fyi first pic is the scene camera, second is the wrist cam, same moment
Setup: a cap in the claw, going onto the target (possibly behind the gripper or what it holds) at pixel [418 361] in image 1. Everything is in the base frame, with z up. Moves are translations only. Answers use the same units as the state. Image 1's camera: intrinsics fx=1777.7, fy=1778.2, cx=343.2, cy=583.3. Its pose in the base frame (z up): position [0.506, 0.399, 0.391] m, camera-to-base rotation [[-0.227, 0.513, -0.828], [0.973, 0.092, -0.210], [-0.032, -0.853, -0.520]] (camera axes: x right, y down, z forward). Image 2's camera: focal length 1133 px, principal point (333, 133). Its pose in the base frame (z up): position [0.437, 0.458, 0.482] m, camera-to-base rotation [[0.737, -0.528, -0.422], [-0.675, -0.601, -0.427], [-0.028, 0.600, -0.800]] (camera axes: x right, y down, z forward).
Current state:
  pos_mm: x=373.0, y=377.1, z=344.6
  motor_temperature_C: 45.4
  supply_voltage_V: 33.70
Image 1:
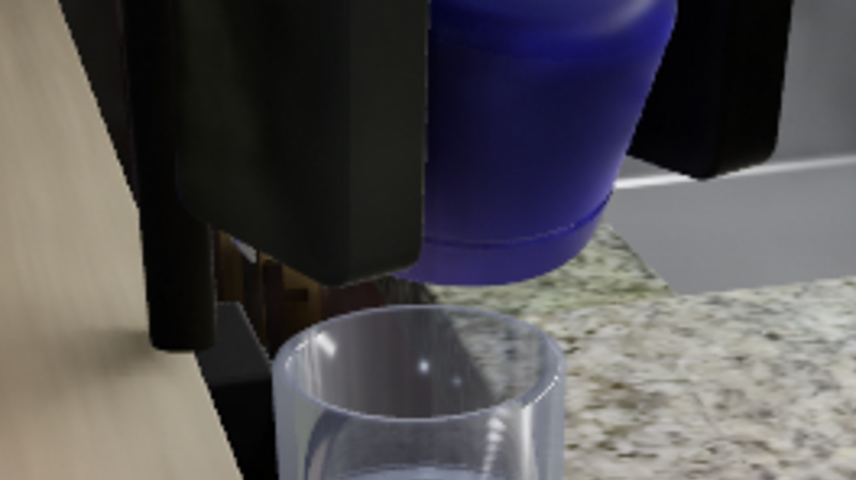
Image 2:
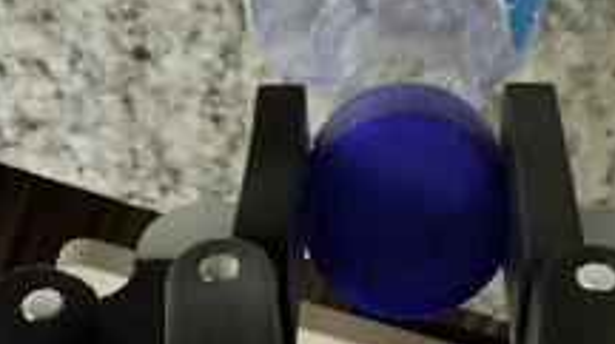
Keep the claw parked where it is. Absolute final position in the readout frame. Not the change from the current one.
x=373.0, y=377.1, z=344.6
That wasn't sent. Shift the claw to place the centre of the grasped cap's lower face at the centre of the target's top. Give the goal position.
x=373.3, y=377.0, z=327.2
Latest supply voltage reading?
33.70 V
